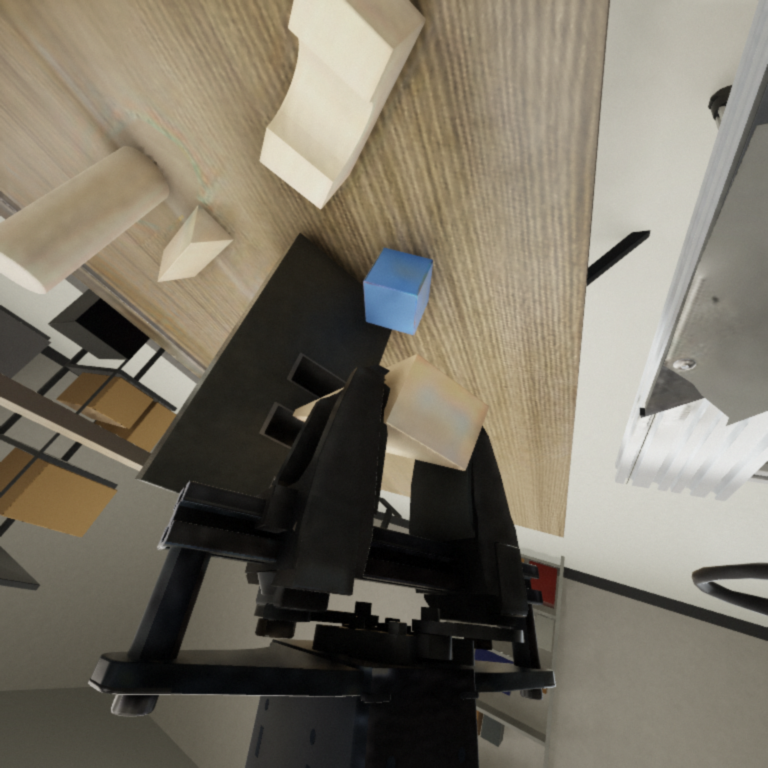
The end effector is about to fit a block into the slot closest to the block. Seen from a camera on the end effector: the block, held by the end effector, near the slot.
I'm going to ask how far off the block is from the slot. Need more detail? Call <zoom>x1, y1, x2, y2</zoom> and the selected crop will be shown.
<zoom>250, 260, 550, 560</zoom>
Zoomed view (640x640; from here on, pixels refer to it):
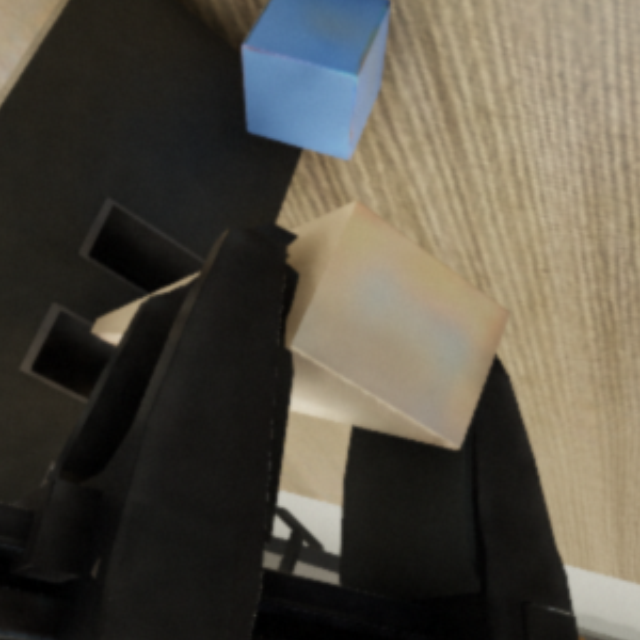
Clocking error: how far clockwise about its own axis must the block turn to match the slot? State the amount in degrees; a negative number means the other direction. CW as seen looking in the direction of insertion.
0
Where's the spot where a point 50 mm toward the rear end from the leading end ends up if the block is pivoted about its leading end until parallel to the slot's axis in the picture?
(281, 323)
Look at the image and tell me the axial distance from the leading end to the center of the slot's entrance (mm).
4.9 mm
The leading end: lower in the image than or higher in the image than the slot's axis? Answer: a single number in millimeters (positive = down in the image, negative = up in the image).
-2.6
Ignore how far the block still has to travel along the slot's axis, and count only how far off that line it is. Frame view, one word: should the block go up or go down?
down
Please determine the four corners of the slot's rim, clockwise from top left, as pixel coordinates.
(60, 309), (183, 377), (160, 435), (29, 370)
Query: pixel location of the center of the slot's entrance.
(111, 374)
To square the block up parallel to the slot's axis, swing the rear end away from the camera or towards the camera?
away
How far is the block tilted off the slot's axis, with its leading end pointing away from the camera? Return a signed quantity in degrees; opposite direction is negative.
8
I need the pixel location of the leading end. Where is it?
(148, 354)
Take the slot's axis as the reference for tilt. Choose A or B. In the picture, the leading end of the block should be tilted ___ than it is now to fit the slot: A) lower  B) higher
A
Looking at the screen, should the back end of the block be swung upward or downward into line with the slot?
upward
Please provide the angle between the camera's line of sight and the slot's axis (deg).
25 degrees
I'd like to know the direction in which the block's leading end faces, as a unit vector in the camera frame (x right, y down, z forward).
[-0.52, 0.13, 0.85]
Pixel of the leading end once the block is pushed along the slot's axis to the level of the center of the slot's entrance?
(138, 356)
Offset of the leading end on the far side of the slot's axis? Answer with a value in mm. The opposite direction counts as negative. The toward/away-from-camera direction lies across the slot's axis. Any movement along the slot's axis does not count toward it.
7.4
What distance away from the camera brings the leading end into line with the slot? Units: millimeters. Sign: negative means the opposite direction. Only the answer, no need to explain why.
-7.4
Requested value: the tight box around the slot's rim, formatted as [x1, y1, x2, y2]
[29, 309, 183, 435]
